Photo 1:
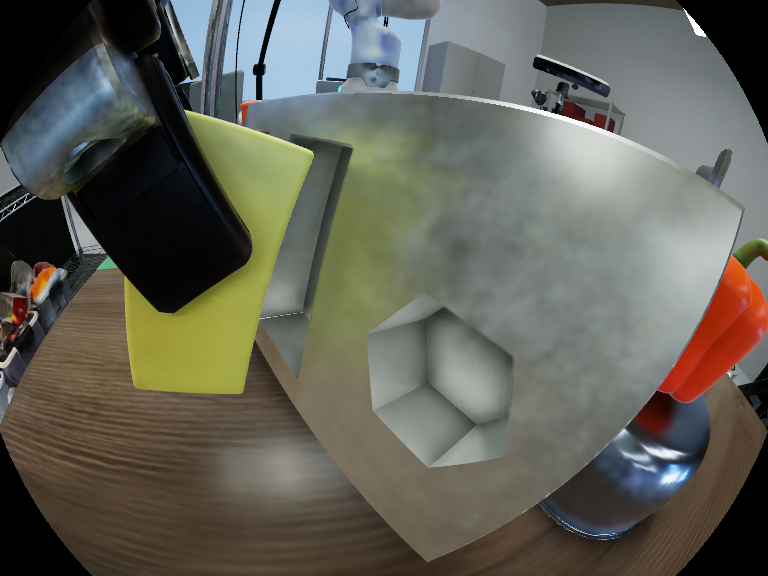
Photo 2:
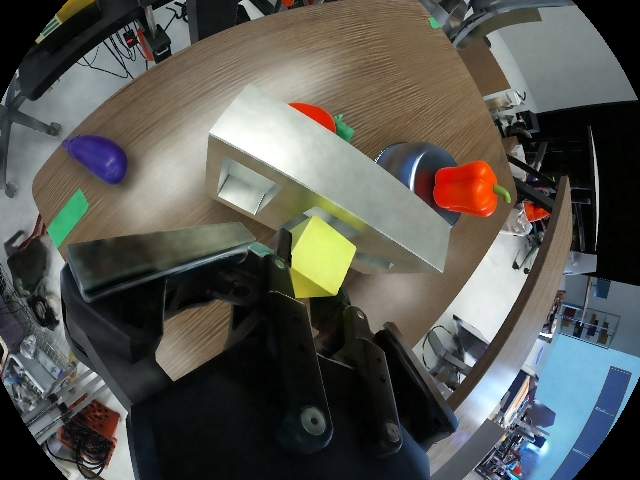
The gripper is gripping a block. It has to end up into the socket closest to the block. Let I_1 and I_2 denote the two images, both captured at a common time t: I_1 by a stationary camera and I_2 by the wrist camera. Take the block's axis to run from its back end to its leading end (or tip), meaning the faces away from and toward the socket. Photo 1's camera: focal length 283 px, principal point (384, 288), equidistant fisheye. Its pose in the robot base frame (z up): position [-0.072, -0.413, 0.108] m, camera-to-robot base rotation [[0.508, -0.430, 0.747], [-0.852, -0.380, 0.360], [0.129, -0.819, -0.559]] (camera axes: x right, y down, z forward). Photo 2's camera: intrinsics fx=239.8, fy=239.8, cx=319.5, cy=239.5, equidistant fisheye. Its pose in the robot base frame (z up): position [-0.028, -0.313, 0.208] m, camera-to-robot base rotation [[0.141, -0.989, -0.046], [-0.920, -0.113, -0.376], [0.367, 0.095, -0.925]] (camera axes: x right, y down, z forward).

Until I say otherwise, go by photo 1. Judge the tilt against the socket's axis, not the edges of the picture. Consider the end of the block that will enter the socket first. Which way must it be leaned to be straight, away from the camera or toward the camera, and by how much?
Away from the camera, 5°

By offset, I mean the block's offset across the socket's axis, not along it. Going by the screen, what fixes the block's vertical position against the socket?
Bring it higher

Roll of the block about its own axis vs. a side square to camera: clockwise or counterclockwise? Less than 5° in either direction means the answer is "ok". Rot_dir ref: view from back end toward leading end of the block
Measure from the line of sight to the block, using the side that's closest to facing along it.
Clockwise
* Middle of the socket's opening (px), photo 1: (288, 256)
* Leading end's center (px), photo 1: (256, 266)
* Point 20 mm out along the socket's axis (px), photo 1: (212, 259)
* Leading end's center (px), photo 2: (309, 243)
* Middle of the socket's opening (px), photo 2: (315, 229)
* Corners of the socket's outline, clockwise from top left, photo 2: (278, 226), (316, 205), (364, 234), (314, 245)
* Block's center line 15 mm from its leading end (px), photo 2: (298, 264)
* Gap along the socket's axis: 8.8 mm
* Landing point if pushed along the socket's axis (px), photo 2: (314, 230)
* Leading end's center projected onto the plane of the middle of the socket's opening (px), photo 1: (287, 264)
